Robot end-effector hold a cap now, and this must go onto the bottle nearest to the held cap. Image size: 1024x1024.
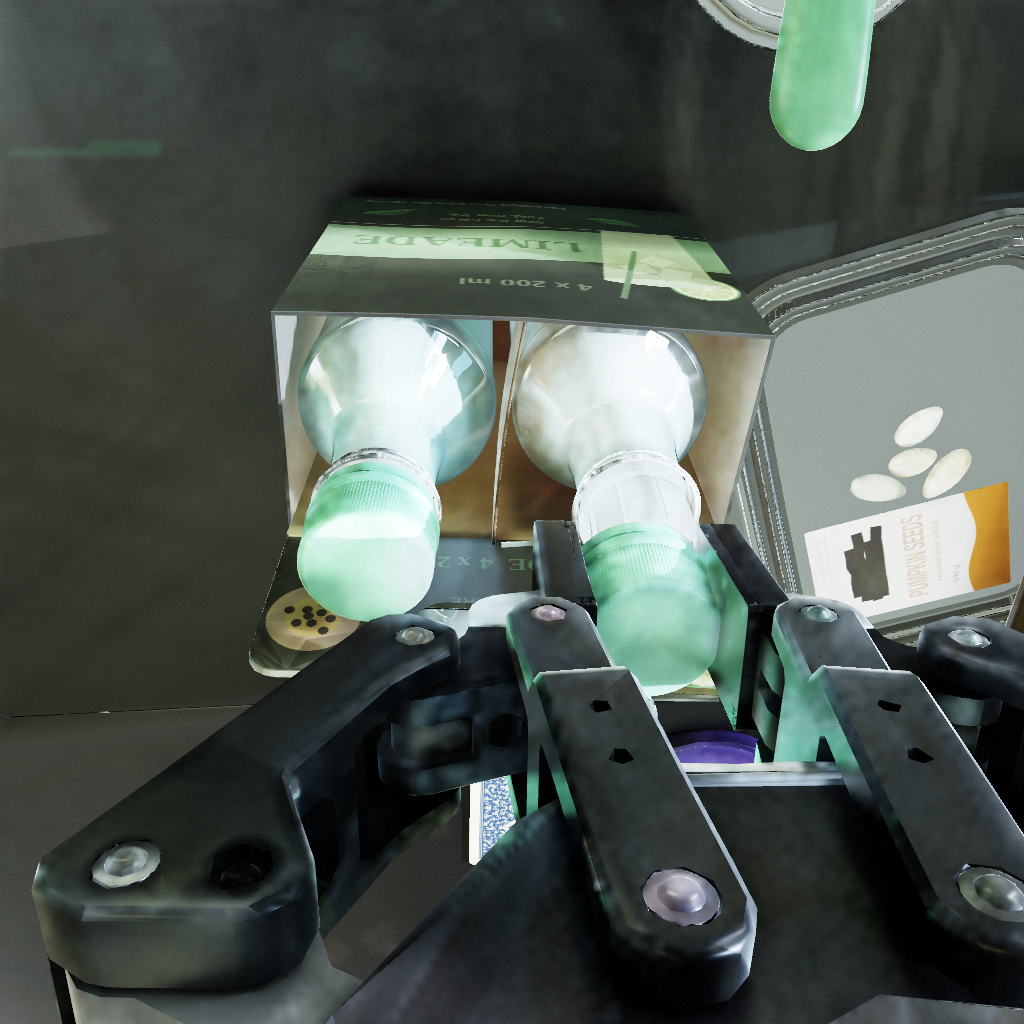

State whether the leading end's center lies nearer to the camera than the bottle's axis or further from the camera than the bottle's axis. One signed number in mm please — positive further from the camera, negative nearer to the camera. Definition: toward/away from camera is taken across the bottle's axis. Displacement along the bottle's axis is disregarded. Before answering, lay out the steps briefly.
Leading end at (633, 578), bottle at (649, 562)
Gap along the axis ≈ 3.2 mm
Pushed straight on, it lands at (631, 568)
Its miss has a component of 1.5 px further from the camera
Scale that way ≈ 4.3 px/mm
Offset = 1.5 / 4.3 = 0.3 mm
Answer: 0.3
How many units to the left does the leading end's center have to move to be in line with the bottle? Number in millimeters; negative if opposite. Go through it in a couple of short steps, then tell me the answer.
Leading end at (633, 578), bottle at (649, 562)
Gap along the axis ≈ 3.2 mm
Pushed straight on, it lands at (631, 568)
Its miss has a component of 18.7 px to the left
Scale that way ≈ 5.38 px/mm
Offset = 18.7 / 5.38 = 3.5 mm
Answer: -3.5
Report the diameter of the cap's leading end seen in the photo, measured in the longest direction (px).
135 px
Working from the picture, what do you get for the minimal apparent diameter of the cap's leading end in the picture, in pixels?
109 px
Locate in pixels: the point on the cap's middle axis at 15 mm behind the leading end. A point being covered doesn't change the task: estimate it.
(646, 628)
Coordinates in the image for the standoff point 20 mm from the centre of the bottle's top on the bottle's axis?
(667, 631)
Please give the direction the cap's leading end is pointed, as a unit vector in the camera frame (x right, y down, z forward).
[-0.03, -0.50, 0.86]
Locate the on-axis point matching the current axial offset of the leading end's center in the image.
(652, 572)
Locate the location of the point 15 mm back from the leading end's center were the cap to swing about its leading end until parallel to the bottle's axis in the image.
(645, 630)
